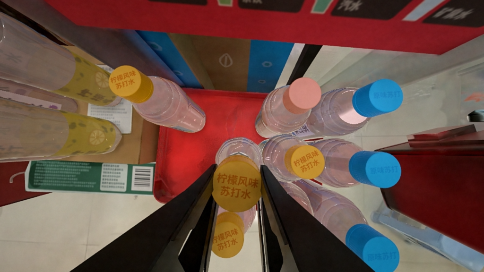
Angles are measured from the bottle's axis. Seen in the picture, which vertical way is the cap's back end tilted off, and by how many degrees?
Down, 5°
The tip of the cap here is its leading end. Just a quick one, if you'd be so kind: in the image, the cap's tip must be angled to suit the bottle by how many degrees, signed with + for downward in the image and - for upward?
+5°
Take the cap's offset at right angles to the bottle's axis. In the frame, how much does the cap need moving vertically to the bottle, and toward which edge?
3.6 mm, toward the top edge
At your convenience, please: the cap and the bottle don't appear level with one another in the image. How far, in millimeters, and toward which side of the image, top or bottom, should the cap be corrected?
Toward the top, 3.6 mm
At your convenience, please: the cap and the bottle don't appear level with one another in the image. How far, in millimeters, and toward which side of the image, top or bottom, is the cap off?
Toward the bottom, 3.6 mm
